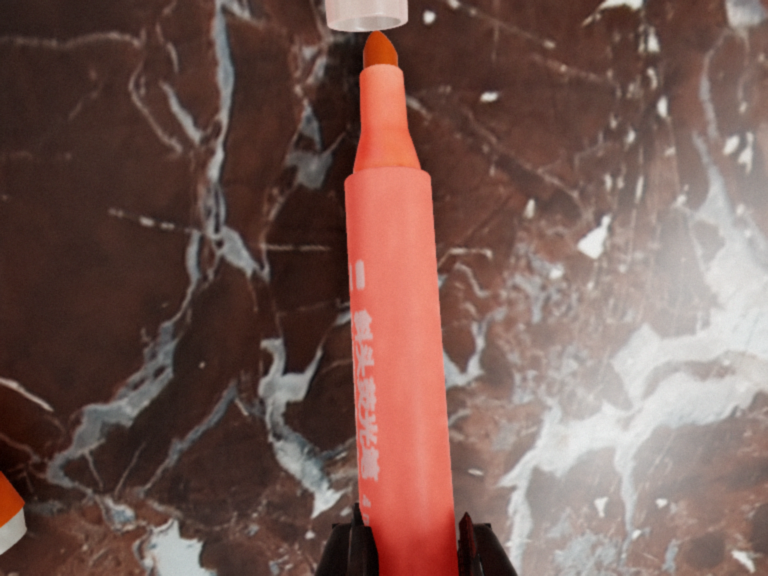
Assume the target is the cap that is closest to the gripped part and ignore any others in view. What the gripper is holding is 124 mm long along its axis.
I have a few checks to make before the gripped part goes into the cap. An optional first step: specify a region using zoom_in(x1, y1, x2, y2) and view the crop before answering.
zoom_in(290, 0, 520, 230)
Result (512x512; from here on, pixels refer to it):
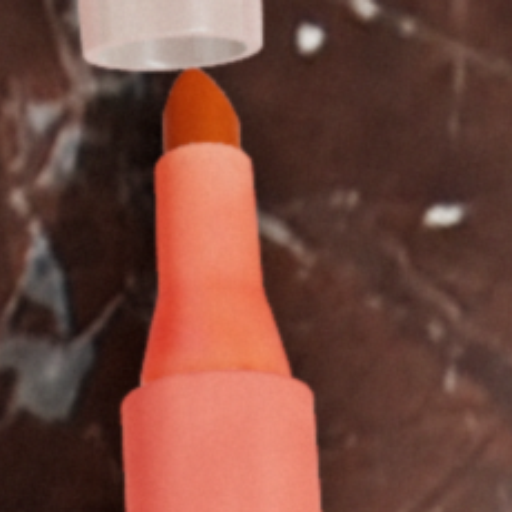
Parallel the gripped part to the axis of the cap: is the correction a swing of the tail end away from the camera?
yes
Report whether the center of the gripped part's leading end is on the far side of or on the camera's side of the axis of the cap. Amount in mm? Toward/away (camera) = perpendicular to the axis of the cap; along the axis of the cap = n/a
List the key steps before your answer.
Leading end at [198, 82], cap at [172, 53]
Gap along the axis ≈ 2.4 mm
Pushed straight in, it lands at [196, 51]
Its miss has a component of 0.5 px towards the camera
Scale that way ≈ 2.55 px/mm
Offset = 0.5 / 2.55 = 0.2 mm
Answer: 0.2 mm to the camera's side
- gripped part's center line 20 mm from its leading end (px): [212, 323]
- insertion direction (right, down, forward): [-0.06, -0.97, -0.23]
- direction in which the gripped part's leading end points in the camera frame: [-0.06, -0.99, 0.13]
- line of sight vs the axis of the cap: 79°
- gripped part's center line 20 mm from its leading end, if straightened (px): [213, 339]
